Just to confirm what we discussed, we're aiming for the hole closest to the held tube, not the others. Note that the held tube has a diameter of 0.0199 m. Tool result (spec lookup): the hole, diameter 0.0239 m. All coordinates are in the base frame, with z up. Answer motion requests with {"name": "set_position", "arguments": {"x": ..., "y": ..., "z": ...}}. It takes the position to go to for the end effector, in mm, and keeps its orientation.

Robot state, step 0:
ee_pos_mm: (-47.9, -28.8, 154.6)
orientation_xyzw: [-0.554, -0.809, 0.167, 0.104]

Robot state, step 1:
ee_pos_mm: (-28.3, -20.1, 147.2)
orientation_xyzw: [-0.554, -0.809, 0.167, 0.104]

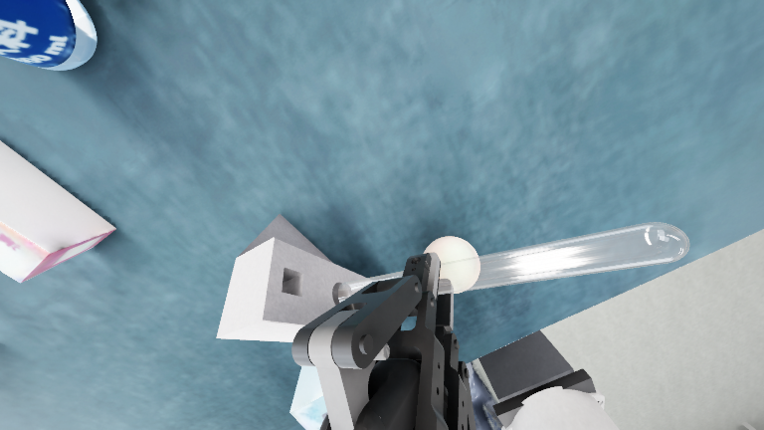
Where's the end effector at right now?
(-28.3, -20.1, 147.2)

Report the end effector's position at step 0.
(-47.9, -28.8, 154.6)
